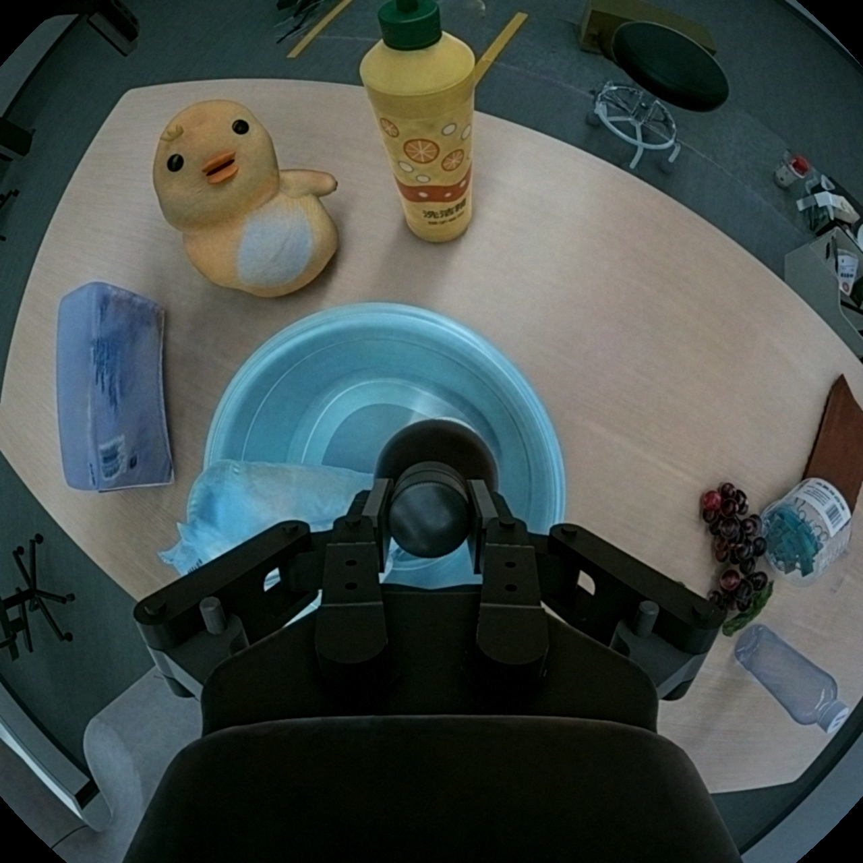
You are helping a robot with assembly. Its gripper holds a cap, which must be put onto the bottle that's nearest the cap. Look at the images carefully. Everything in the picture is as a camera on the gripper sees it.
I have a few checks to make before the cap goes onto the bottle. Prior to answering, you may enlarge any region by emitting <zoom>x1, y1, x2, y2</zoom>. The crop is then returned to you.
<zoom>360, 440, 500, 580</zoom>
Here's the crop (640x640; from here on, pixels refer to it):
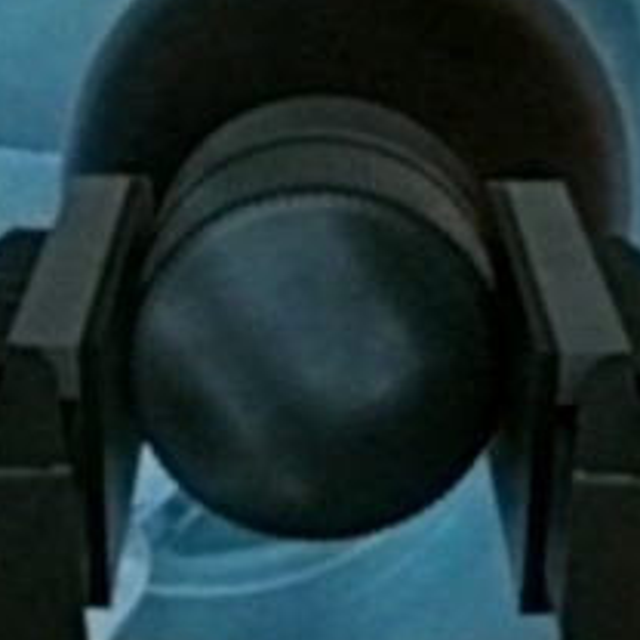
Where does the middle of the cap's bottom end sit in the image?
(317, 302)
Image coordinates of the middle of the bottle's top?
(322, 271)
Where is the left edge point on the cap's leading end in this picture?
(138, 302)
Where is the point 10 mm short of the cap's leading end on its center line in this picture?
(317, 342)
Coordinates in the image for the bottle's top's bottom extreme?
(322, 438)
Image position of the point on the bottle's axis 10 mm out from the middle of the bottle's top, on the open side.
(312, 297)
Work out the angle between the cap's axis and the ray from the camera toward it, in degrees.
19°
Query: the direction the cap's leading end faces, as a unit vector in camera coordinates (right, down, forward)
[0.00, -0.14, 0.99]
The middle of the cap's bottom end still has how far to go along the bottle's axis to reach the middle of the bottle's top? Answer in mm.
Hard to tell when looking along the axis: roughly 0 to 16 mm. A side view would help.
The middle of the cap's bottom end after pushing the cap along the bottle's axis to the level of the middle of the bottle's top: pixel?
(327, 272)
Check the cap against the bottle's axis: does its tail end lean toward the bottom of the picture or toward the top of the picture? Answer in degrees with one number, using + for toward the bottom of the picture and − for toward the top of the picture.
5
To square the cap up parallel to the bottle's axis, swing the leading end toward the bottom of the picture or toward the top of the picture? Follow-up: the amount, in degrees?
down, 5°
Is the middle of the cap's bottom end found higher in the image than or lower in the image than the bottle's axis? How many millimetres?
lower, 0.1 mm
